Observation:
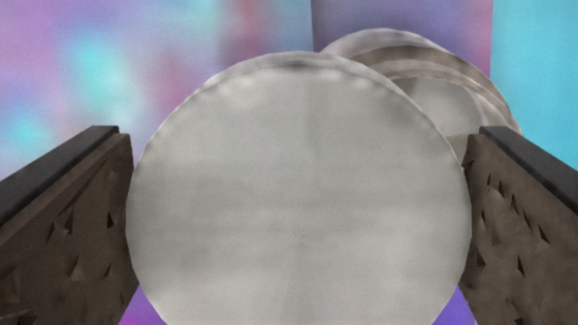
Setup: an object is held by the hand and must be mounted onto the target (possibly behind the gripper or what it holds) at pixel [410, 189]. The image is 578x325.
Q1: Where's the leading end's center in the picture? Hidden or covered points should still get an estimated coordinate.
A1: [298, 196]
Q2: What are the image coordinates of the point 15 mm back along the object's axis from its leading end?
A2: [298, 238]
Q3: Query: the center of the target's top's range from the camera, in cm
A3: 9.9 cm
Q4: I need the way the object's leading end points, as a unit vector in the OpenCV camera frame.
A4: [0.01, -0.29, 0.96]
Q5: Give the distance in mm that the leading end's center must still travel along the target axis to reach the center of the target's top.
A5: 10 mm
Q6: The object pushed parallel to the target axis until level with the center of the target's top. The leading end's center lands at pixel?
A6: [300, 175]
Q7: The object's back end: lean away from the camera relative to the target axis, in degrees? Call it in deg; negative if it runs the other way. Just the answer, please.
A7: -1
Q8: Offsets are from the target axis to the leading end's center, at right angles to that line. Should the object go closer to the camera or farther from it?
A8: Farther
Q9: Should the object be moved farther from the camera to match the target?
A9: Yes
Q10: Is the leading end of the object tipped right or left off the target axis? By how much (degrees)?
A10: Left, 1°
